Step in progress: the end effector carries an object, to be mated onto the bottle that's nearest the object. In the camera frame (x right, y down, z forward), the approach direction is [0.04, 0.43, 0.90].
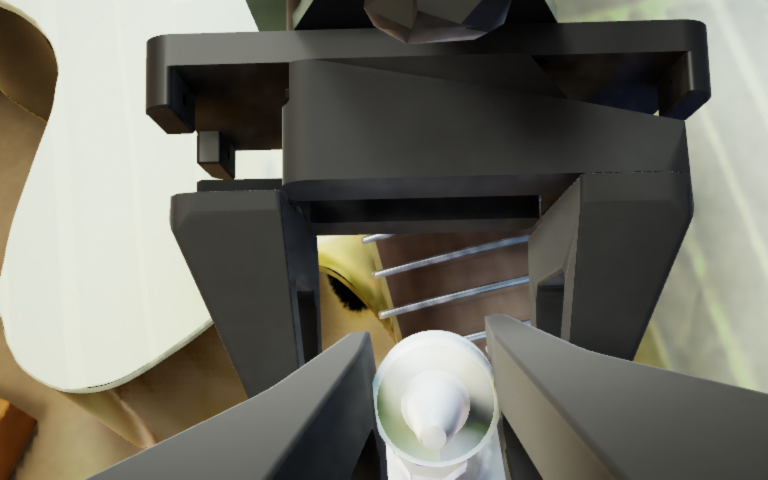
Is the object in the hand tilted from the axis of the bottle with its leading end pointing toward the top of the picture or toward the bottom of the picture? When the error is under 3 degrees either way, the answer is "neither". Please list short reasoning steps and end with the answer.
Leading end at (435,390)
30 mm back along its center line: (434,428)
If it were straight, that would be at (439,311)
The difference has a component of 110.1 px toward the bottom of the picture
At about 9.26 px/mm, that's 110.1 / 9.26 = 11.9 mm
Its top leans asin(11.9 / 30) = 23° that way, so its leading end points toward the top of the picture
So: up
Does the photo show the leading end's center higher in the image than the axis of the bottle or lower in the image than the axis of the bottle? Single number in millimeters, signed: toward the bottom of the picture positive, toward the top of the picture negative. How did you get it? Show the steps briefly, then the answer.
Leading end at (435,390), bottle at (432,437)
Gap along the axis ≈ 16.8 mm
Pushed straight on, it lands at (434,421)
Its miss has a component of 15.9 px toward the top of the picture
Scale that way ≈ 6.55 px/mm
Offset = 15.9 / 6.55 = 2.4 mm
So: -2.4
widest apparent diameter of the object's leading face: 122 px
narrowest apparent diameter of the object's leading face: 120 px
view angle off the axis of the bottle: 13 degrees
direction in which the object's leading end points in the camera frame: [0.06, 0.04, 1.00]
